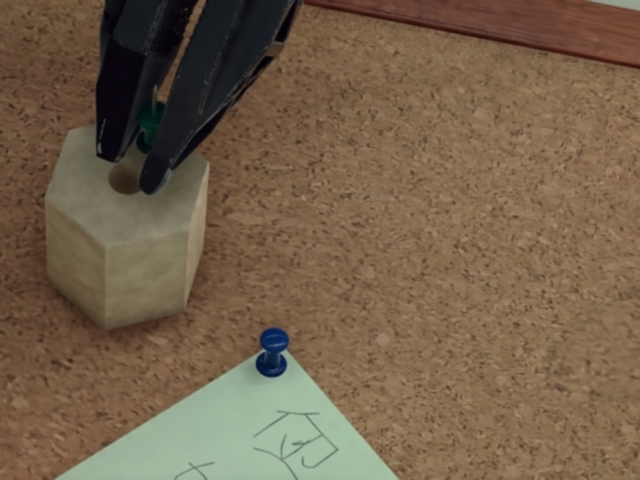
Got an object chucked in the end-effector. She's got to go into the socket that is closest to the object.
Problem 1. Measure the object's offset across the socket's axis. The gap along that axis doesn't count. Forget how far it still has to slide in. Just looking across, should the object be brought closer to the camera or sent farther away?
closer

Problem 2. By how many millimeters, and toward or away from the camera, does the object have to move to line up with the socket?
4 mm toward the camera.

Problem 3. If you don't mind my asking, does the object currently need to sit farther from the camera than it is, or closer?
closer

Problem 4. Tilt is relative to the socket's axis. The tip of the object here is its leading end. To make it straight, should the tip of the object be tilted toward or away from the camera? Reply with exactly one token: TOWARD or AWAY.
TOWARD

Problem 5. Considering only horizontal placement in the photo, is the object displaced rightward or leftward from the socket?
It's displaced rightward.

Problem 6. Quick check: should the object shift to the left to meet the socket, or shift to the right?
It should shift to the left.
